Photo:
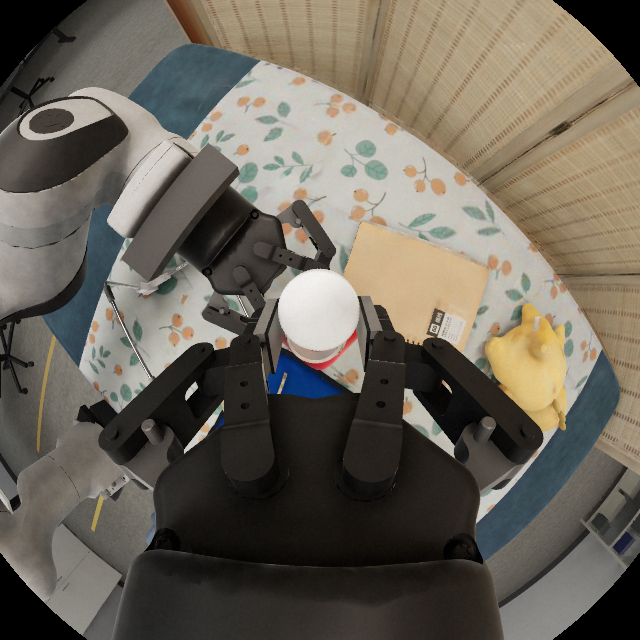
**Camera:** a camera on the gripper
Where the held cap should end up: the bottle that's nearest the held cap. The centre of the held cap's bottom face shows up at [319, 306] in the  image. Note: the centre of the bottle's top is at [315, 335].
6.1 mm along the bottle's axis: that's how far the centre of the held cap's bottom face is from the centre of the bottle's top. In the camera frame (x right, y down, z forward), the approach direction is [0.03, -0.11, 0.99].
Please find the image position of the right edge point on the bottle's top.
[344, 335]
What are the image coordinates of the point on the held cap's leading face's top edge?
[319, 268]
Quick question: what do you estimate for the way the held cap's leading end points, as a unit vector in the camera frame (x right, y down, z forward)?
[0.02, -0.22, 0.98]
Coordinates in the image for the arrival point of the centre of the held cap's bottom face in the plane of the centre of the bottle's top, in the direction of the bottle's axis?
[319, 305]
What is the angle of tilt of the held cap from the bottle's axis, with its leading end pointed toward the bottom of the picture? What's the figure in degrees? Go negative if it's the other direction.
-6
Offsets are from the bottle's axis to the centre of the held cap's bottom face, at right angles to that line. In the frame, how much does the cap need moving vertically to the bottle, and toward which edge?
17.1 mm, toward the bottom edge
